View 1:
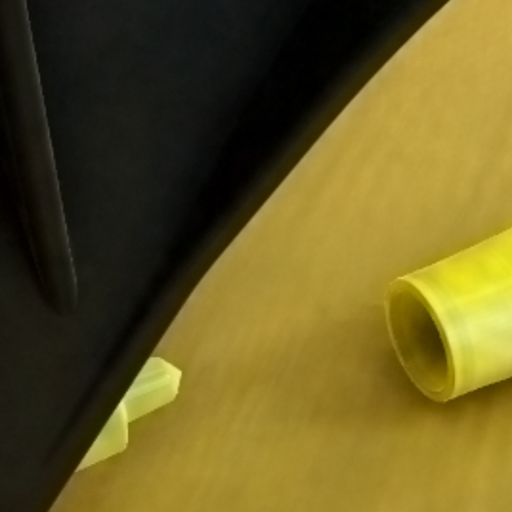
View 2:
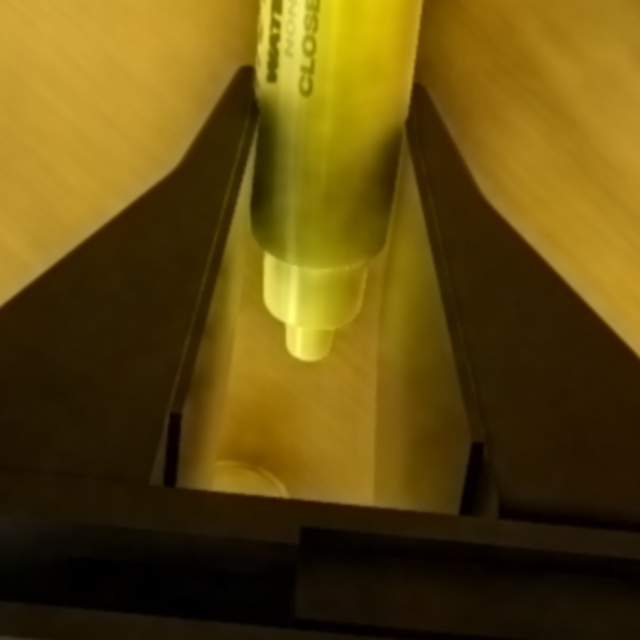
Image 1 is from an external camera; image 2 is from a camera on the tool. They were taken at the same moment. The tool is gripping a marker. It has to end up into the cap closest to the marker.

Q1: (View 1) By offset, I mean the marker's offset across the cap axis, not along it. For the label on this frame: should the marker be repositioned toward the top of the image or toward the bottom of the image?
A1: Bottom

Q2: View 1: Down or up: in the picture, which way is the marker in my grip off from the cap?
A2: up

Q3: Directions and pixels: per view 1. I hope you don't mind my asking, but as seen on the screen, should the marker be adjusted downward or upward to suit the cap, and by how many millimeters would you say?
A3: Downward, 7 mm

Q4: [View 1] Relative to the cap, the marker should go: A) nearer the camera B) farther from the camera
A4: A

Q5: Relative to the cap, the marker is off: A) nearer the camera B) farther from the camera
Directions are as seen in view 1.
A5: B
